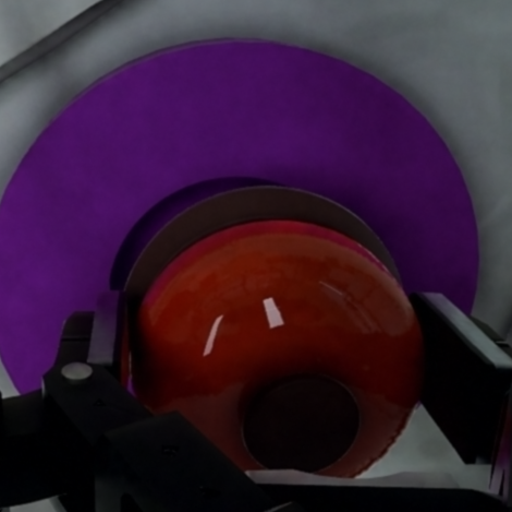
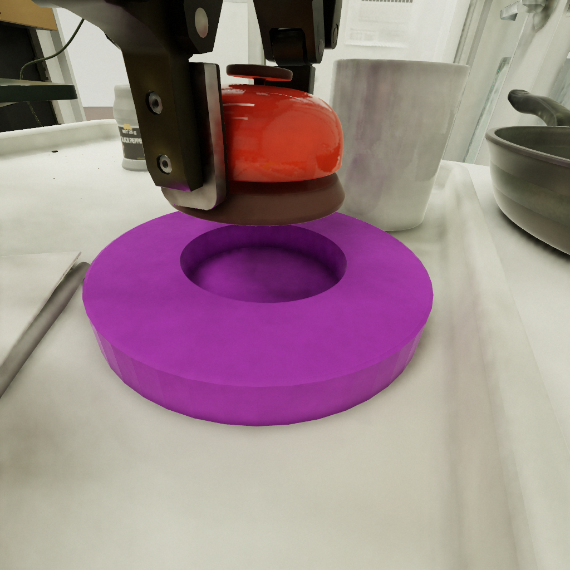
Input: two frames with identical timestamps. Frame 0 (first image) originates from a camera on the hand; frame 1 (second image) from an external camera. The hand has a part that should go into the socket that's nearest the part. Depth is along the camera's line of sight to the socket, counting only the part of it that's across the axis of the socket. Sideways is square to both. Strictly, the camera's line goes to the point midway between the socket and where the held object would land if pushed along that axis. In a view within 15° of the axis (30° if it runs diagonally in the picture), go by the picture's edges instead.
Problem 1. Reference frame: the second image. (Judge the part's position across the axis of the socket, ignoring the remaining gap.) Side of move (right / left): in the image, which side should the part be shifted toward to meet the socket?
Right
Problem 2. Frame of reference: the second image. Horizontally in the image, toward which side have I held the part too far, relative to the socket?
The left.
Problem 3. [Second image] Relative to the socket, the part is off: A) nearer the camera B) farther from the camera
B
